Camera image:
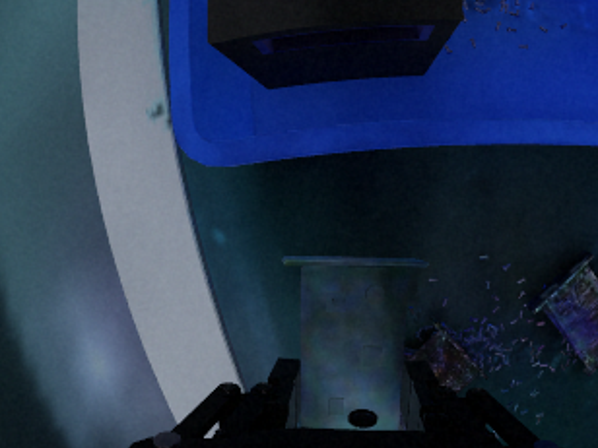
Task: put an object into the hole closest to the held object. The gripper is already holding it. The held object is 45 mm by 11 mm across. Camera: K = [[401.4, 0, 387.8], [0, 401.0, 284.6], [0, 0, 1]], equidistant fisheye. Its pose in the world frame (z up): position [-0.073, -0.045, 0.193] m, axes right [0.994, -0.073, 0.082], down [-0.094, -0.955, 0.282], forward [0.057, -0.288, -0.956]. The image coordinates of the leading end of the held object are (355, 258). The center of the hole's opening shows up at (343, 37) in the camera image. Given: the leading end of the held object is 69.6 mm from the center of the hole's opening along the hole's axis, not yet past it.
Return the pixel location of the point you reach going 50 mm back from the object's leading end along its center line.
(350, 404)
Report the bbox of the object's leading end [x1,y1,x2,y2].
[282, 255, 429, 262]
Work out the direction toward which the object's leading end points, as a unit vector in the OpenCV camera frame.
[0.05, -0.99, -0.16]
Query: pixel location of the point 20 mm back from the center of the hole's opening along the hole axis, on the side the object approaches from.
(348, 98)
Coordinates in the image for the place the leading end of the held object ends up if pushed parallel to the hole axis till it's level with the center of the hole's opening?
(337, 38)
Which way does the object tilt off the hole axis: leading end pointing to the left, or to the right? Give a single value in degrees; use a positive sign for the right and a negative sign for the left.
7.9
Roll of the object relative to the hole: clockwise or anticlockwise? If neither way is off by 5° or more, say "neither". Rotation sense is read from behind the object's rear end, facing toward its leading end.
Clockwise
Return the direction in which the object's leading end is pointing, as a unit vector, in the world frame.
[0.14, 0.98, -0.12]
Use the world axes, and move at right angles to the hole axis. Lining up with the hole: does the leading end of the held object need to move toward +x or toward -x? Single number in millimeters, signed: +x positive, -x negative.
1.9
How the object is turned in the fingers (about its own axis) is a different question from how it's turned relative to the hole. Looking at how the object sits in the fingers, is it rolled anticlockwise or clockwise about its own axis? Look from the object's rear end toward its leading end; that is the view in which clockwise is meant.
Clockwise
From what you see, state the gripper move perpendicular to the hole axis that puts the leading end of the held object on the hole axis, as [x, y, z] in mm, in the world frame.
[1.9, 0.0, 0.7]
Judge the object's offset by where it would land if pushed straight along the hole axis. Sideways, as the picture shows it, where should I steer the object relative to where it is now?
Further right
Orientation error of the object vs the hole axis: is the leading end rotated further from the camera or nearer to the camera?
Further
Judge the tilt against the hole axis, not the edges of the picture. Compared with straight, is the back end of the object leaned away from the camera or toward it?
Toward the camera
